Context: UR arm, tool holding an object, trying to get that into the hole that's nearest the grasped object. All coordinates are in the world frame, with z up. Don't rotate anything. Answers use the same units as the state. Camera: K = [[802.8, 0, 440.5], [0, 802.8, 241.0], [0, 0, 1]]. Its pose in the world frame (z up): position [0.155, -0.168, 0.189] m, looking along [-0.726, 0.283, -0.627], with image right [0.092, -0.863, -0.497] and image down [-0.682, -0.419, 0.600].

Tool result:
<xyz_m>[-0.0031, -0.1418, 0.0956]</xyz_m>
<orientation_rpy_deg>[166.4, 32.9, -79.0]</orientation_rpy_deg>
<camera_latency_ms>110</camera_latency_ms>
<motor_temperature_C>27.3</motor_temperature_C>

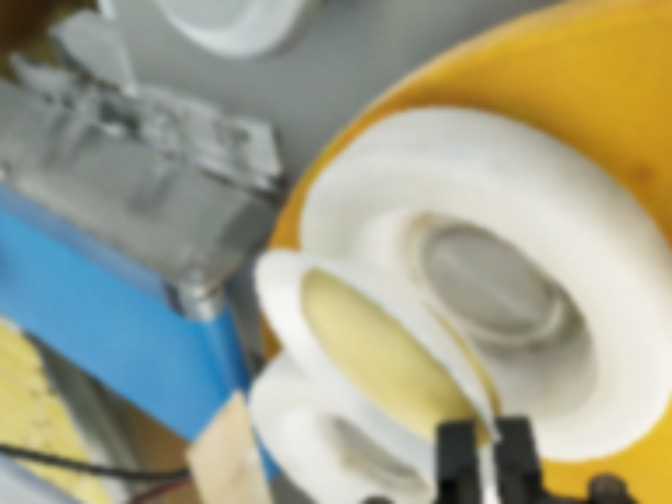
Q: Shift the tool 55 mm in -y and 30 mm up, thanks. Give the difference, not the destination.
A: [0.0000, -0.0550, 0.0300]
